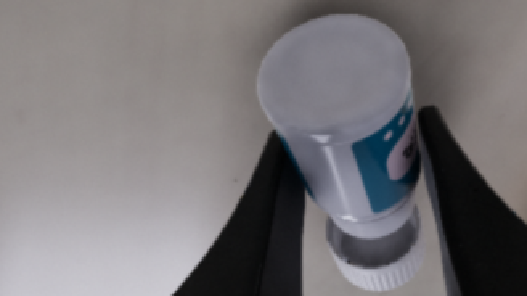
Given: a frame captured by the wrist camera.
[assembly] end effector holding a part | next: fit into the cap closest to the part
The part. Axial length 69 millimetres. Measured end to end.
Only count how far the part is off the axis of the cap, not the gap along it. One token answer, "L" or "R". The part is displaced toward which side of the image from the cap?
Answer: R
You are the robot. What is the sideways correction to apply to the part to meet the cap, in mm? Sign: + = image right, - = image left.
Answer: -2.2 mm
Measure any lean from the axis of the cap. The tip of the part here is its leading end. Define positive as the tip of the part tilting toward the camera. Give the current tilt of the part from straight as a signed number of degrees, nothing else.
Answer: -8
